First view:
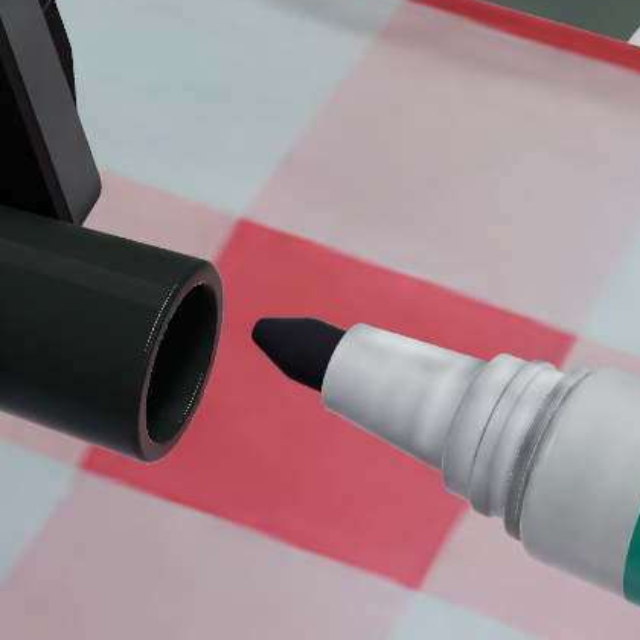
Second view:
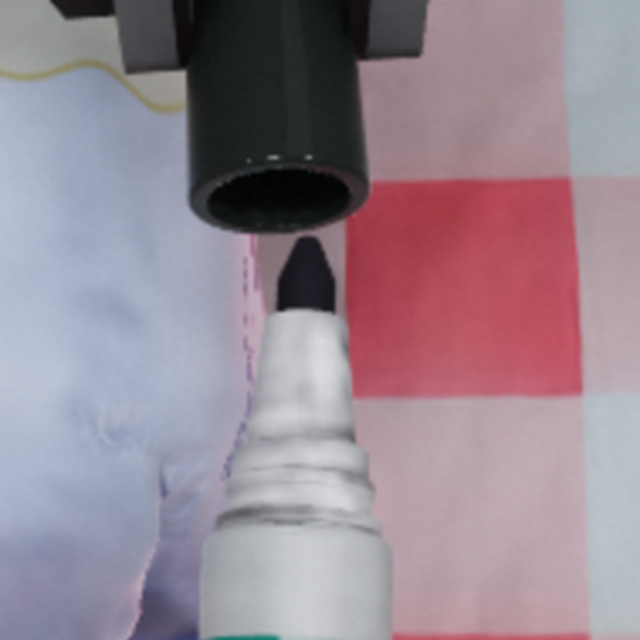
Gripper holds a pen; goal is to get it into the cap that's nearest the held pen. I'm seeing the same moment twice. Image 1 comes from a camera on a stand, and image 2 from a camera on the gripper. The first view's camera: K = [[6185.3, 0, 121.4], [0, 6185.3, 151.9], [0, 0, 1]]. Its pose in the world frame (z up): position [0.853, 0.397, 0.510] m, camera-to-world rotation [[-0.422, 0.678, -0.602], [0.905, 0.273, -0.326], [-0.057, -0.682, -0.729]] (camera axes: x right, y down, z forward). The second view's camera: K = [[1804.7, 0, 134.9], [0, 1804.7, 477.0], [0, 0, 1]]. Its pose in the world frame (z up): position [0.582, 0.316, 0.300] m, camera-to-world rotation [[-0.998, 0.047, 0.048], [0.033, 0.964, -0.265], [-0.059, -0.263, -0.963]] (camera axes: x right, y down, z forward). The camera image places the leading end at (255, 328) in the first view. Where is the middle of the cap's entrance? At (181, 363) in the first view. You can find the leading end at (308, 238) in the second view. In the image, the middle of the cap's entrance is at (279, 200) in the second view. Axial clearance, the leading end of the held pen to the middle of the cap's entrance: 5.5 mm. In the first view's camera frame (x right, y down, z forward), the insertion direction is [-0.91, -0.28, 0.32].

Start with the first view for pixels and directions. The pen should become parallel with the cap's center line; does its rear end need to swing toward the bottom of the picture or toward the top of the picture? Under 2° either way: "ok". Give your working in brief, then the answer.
Leading end at (255, 328)
30 mm back along its center line: (606, 477)
If it were straight, that would be at (620, 442)
The difference has a component of 37.5 px toward the bottom of the picture
At about 13.36 px/mm, that's 37.5 / 13.36 = 2.8 mm
Its rear end leans asin(2.8 / 30) = 5° that way, so its leading end points toward the top of the picture
Answer: up

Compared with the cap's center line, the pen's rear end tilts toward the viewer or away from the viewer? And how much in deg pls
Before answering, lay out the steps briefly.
If it were straight, the pen would be seen about 73° from end-on
It's seen about 72° from end-on
Its rear end leans 73 - 72 = 1° toward the viewer, so its leading end points away from the viewer
Answer: toward, 1°
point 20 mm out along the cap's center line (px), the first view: (420, 439)
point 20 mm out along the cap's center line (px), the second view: (291, 414)
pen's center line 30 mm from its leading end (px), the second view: (296, 582)
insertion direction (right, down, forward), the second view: [-0.03, -0.96, 0.26]
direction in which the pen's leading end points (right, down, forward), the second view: [0.05, -0.97, 0.22]
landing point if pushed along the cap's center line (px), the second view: (304, 178)
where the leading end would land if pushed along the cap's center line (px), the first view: (190, 308)

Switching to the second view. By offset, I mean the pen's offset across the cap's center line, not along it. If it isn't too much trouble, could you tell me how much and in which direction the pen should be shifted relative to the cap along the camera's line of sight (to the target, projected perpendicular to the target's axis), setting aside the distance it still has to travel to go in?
4.1 mm away from the camera

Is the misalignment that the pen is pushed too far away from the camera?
No
